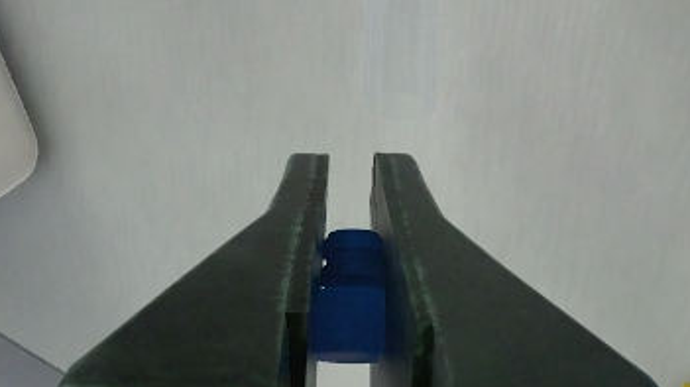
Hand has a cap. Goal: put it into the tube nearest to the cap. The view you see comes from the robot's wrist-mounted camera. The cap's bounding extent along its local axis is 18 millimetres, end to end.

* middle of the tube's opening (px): [398, 104]
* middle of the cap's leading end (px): [354, 235]
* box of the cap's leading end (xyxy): [319, 226, 388, 244]
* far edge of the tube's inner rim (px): [397, 117]
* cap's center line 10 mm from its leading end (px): [352, 302]
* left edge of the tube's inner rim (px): [365, 103]
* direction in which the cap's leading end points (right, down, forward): [0.00, -0.94, 0.34]
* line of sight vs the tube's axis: 66°
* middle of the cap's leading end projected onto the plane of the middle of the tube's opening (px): [361, 95]
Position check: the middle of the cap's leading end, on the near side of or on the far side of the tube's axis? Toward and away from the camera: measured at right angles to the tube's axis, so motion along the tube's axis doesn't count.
near side
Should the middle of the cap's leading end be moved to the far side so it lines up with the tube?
yes
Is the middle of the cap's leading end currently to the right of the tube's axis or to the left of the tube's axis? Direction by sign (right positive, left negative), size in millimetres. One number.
-5.9
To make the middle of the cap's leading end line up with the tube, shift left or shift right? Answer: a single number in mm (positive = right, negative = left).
5.9
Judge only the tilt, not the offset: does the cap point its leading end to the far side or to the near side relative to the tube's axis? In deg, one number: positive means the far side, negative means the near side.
-2
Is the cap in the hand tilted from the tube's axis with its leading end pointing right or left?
left
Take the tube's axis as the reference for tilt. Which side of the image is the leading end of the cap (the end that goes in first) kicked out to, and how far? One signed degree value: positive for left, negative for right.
2°
